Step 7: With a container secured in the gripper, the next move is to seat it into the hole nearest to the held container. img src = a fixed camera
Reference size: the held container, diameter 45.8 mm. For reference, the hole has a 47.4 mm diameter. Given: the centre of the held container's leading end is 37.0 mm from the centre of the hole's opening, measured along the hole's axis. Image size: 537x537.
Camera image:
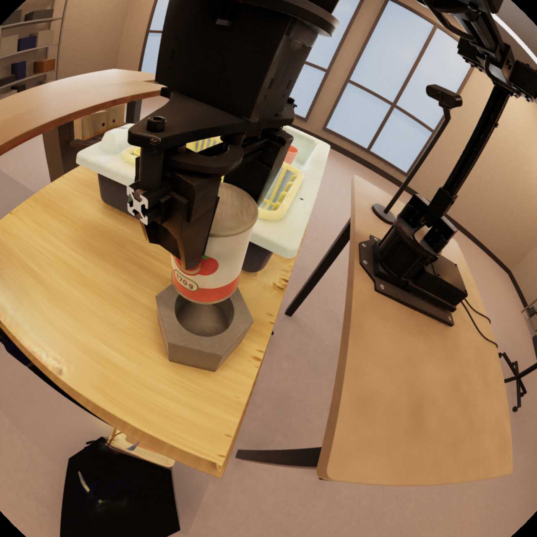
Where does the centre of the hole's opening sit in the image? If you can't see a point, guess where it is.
(204, 308)
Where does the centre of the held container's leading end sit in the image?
(205, 275)
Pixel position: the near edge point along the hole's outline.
(199, 335)
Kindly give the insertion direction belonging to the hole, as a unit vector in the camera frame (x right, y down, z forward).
[-0.32, 0.63, 0.70]
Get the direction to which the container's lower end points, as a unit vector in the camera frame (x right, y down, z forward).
[-0.26, 0.63, 0.73]
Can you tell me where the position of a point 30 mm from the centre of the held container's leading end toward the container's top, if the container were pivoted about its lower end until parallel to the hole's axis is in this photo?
(212, 243)
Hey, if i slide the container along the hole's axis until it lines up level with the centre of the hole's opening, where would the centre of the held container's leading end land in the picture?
(199, 304)
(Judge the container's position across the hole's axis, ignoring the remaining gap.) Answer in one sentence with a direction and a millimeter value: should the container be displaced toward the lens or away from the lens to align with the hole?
It should be displaced 3.0 mm toward the lens.
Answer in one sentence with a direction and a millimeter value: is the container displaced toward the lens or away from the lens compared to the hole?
It is displaced 3.0 mm away from the lens.
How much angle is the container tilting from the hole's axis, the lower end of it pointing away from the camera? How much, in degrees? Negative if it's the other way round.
+1
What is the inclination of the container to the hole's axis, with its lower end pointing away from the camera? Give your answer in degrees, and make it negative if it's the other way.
+1
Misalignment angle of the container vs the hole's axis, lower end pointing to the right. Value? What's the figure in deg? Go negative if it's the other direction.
+4
